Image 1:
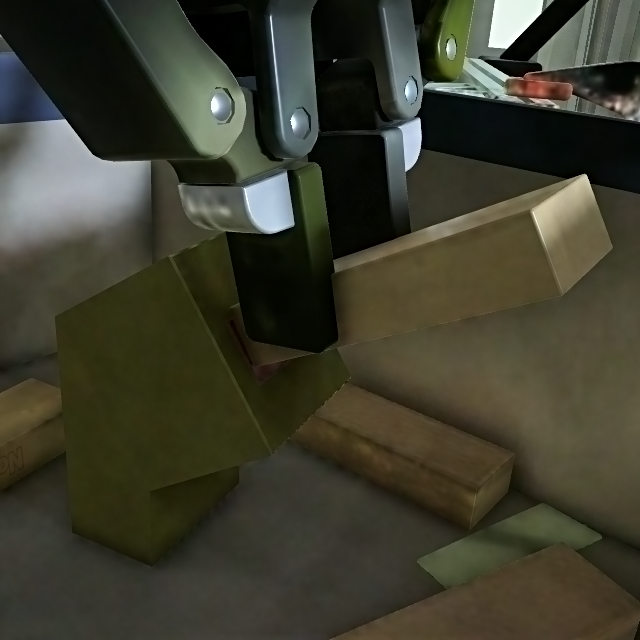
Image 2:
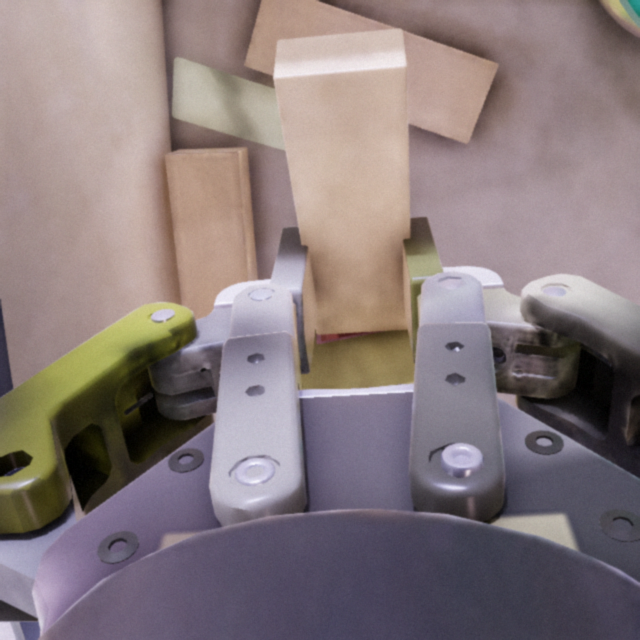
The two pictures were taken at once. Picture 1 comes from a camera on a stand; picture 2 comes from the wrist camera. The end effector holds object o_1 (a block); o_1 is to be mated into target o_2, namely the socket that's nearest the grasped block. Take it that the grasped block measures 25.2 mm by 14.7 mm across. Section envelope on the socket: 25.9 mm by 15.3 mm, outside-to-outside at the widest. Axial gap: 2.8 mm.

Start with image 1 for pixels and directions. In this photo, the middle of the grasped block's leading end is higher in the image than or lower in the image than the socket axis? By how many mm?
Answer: Higher, 3 mm
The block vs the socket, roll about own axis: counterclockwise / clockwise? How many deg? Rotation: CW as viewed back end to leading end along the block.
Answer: Clockwise, 1.0°
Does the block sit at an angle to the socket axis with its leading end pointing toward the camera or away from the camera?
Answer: Away
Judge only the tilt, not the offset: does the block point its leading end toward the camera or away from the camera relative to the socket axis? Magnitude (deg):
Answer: Away, 10.7°
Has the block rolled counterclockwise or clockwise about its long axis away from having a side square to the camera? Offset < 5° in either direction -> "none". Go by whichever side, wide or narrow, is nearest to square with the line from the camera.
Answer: Counterclockwise
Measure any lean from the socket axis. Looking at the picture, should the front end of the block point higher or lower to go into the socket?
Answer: lower
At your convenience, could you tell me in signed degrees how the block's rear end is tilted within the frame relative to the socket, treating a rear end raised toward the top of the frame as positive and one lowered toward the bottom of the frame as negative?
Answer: -4.7°
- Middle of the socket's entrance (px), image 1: (272, 332)
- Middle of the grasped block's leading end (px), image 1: (276, 317)
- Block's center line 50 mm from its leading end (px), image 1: (451, 266)
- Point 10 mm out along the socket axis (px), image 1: (305, 318)
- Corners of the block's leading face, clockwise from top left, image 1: (227, 308), (296, 272), (320, 326), (253, 368)
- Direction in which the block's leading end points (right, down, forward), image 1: [-0.71, 0.19, 0.68]
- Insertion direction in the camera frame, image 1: [-0.78, 0.31, 0.54]
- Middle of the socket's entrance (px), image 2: (365, 310)
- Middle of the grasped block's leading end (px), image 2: (363, 312)
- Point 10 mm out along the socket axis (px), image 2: (356, 287)
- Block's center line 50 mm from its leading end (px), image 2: (349, 159)
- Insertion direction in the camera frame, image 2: [0.30, 0.59, 0.75]
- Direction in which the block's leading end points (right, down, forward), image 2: [0.11, 0.66, 0.74]
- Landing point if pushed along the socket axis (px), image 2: (366, 318)
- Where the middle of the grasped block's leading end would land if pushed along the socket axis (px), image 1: (267, 321)
